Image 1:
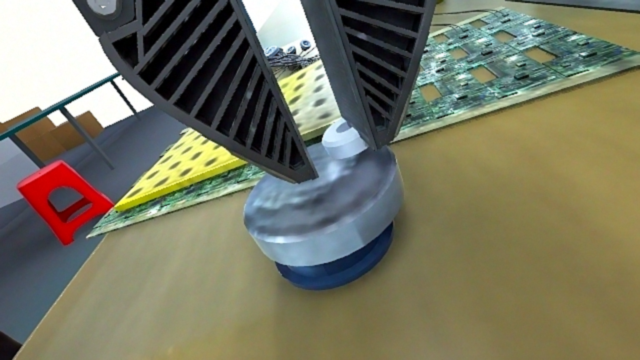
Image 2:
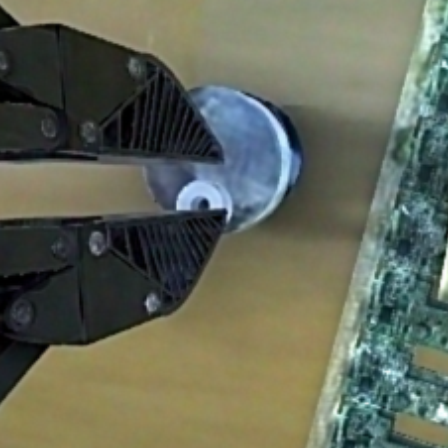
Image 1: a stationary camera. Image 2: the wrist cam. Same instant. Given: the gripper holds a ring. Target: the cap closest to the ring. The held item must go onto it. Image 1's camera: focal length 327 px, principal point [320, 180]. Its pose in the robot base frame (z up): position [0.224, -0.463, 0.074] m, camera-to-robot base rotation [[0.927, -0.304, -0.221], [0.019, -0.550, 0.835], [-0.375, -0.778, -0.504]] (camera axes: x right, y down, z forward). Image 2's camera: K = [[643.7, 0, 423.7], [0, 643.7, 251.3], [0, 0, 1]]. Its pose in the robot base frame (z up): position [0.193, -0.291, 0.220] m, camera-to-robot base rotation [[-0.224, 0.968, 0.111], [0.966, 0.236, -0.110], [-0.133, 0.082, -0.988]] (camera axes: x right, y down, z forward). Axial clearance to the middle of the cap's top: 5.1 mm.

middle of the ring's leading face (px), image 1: [353, 140]
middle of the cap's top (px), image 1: [314, 179]
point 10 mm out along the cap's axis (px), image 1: [300, 150]
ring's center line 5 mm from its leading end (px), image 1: [345, 126]
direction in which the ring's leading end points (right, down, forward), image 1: [0.47, 0.74, 0.47]
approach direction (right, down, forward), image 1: [0.38, 0.78, 0.50]
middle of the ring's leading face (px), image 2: [207, 207]
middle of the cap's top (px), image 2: [209, 160]
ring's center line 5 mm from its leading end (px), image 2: [200, 205]
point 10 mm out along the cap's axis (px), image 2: [194, 158]
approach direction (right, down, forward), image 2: [0.13, -0.08, 0.99]
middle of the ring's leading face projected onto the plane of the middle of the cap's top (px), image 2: [215, 206]
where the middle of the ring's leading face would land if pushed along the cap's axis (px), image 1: [359, 155]
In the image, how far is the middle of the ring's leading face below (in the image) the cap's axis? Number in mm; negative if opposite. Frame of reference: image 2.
14
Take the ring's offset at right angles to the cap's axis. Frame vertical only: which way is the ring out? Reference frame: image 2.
Toward the bottom
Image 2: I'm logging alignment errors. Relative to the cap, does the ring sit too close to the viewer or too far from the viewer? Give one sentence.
It sits too close to the viewer.
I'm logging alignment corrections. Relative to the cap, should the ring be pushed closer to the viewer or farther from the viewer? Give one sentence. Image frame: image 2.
It should be pushed farther from the viewer.
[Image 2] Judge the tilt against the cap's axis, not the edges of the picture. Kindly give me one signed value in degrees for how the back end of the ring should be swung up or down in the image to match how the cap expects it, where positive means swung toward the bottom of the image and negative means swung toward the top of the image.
+6°
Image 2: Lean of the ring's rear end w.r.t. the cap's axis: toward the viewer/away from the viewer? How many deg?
toward, 1 degree
